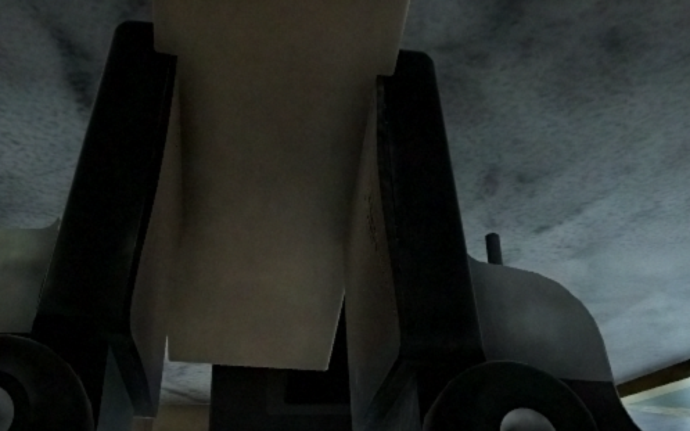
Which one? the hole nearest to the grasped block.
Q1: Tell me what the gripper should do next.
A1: Swing the grasped block's rear end 6 degrees to the left and 23 degrees toward the viewer, pivoting on its leading end. Shift the grasped block 18.2 mm to the right. Then guide it straight in.
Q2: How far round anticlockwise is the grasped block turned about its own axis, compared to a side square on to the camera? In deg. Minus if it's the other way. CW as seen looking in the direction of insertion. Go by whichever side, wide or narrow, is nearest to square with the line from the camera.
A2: 2
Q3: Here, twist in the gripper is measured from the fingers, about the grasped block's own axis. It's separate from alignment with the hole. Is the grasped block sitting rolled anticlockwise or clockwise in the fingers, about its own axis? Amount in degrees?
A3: 0 degrees
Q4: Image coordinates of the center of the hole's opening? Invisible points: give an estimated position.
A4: (359, 356)
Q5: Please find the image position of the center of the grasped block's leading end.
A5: (250, 331)
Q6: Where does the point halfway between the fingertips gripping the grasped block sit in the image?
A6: (270, 98)
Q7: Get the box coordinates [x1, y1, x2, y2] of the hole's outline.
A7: [283, 311, 439, 403]
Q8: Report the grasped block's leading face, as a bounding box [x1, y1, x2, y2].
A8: [167, 294, 327, 372]
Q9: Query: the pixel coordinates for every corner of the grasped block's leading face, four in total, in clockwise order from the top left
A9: (179, 294), (323, 304), (327, 372), (167, 363)
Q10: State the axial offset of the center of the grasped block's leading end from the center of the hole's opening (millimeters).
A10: 10.8
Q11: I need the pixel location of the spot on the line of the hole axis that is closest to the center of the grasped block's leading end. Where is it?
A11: (364, 335)
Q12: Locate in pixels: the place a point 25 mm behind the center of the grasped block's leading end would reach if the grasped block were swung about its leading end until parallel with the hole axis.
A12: (235, 263)
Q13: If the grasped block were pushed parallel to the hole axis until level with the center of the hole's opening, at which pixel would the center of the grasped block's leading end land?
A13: (254, 352)
